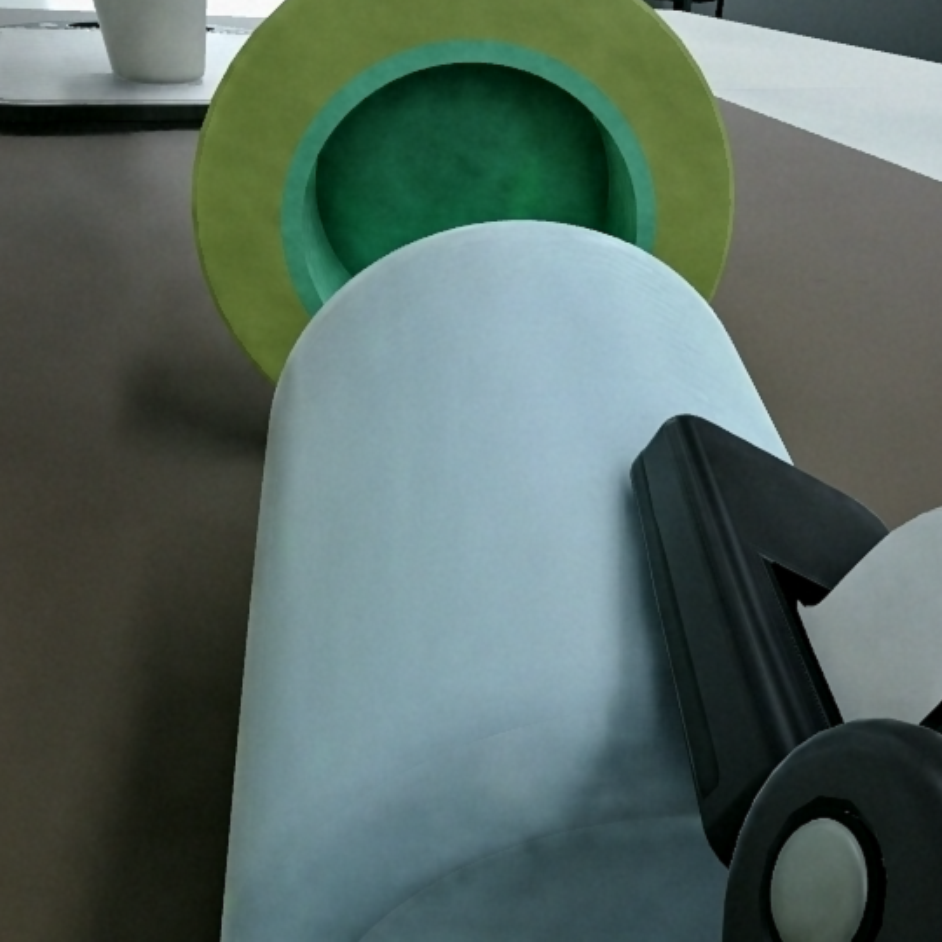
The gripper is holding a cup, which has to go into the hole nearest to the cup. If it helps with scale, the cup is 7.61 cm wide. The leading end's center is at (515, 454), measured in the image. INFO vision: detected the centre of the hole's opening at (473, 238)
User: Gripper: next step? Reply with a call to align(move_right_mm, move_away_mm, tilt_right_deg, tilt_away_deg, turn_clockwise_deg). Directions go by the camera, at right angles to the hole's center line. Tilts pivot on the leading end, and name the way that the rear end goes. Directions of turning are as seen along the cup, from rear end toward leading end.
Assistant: align(-0.3, -5.9, 0, 5, 0)
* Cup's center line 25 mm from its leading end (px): (532, 548)
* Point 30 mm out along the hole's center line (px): (482, 288)
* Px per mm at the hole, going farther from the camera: 4.0
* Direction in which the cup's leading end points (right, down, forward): [-0.11, -0.43, 0.90]
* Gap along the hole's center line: 83.1 mm
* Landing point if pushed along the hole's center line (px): (478, 260)
